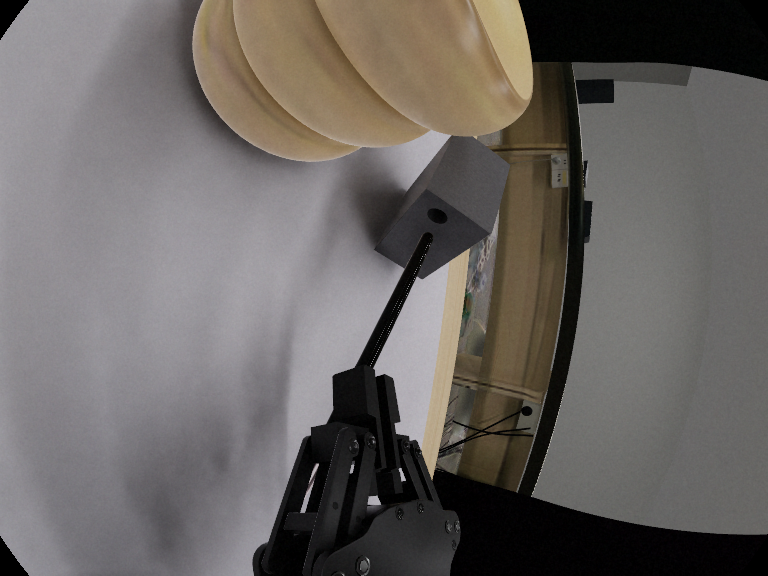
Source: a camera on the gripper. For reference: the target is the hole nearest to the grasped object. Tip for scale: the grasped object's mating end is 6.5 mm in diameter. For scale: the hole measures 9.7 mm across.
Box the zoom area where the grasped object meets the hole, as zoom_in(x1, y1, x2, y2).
zoom_in(390, 190, 500, 300)
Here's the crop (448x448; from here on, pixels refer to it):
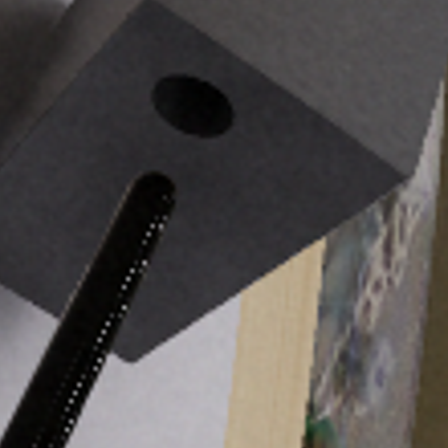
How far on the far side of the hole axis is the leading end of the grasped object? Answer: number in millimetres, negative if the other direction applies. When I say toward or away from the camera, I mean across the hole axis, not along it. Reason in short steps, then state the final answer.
Leading end at [162, 176], hole at [192, 106]
Gap along the axis ≈ 5.9 mm
Pushed straight in, it lands at [179, 138]
Its miss has a component of 34.7 px away from the camera
Scale that way ≈ 5.55 px/mm
Offset = 34.7 / 5.55 = 6.3 mm
=> 6.3
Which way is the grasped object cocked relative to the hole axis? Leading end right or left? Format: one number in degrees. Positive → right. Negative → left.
1
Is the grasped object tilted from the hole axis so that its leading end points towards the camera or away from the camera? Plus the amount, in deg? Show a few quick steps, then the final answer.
If it were straight, the grasped object would be seen about 53° from end-on
It's seen about 61° from end-on
Its rear end leans 61 - 53 = 8° away from the camera, so its leading end points towards the camera
=> 8 deg towards
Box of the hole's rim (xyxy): [151, 75, 234, 137]
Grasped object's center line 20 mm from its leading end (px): [90, 325]
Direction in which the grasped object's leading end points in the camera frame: [0.43, -0.86, 0.27]
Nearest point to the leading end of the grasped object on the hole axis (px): [175, 144]
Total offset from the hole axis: 6.3 mm
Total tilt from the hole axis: 8 deg
